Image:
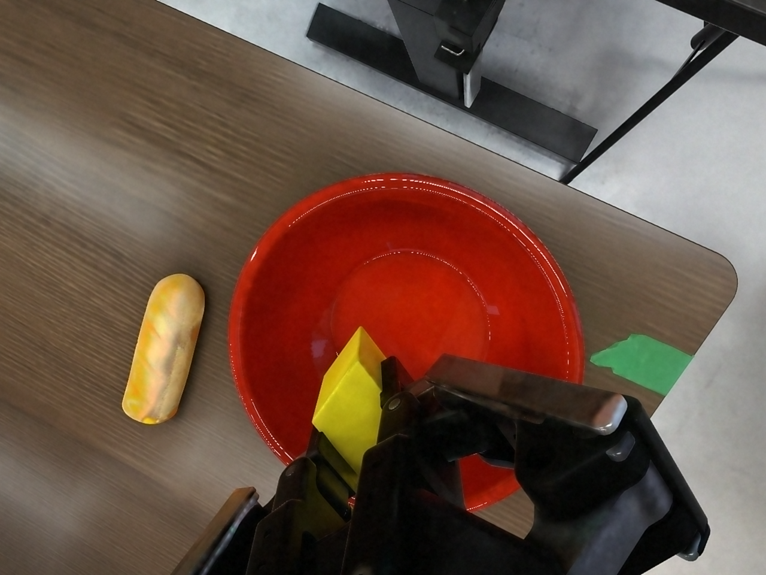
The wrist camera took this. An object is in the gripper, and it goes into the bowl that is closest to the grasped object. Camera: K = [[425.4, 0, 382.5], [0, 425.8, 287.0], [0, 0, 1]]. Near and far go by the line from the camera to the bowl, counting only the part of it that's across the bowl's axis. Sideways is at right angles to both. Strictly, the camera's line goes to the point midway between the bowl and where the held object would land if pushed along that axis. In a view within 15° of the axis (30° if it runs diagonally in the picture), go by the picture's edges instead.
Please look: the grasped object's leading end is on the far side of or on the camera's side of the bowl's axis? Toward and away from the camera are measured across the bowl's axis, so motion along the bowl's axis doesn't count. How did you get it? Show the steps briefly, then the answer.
Leading end at (369, 385), bowl at (389, 360)
Gap along the axis ≈ 6.8 mm
Pushed straight in, it lands at (372, 379)
Its miss has a component of 25.2 px away from the camera
Scale that way ≈ 2.08 px/mm
Offset = 25.2 / 2.08 = 12.1 mm
=> Far side
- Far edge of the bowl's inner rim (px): (316, 481)
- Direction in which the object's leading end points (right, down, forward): [-0.01, -0.24, 0.97]
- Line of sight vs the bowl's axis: 22°
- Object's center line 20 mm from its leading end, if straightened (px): (357, 405)
